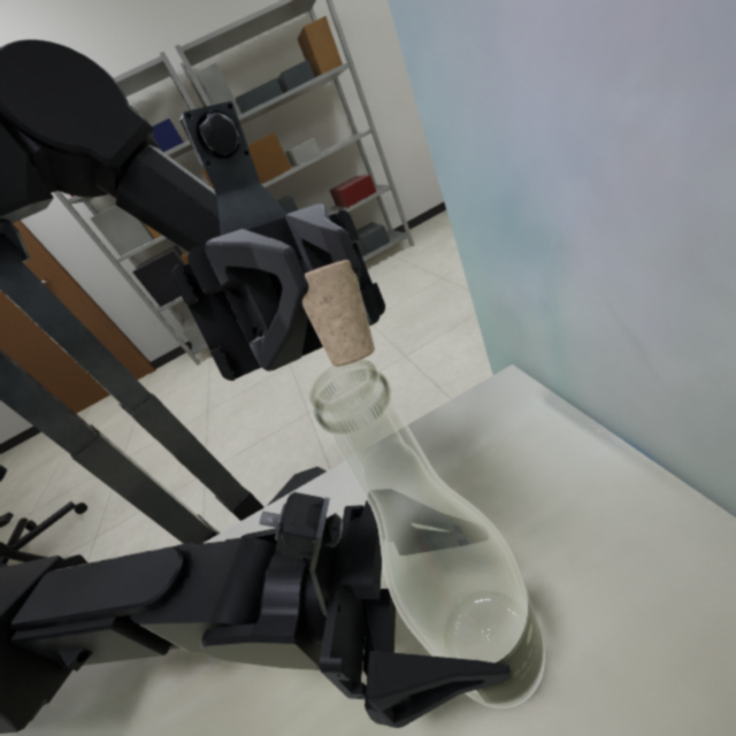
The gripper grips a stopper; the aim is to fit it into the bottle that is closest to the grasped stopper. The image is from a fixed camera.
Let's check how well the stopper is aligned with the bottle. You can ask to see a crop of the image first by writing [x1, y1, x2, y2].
[270, 210, 460, 400]
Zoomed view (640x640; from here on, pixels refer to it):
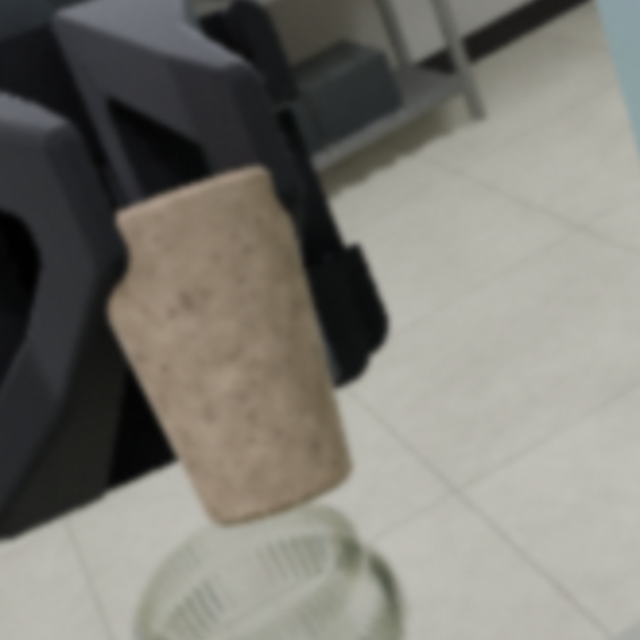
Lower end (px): [283, 499]
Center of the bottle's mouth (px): [238, 572]
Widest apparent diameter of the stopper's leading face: 155 px
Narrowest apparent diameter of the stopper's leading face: 25 px
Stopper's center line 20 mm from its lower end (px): [219, 324]
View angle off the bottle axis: 58°
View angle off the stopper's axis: 81°
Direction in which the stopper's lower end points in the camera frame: [0.34, 0.92, 0.19]
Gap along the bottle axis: 6.5 mm
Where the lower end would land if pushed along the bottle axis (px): [306, 544]
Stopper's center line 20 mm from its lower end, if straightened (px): [204, 347]
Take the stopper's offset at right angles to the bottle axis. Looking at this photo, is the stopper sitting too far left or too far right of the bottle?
It's sitting too far right.
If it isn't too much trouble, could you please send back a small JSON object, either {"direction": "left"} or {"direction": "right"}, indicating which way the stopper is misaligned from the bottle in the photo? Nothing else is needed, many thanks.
{"direction": "right"}
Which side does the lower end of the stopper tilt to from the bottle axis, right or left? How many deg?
8° left
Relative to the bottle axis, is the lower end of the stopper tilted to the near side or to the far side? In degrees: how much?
21° to the near side
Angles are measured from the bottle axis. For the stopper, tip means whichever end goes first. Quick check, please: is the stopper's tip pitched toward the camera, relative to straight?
Yes
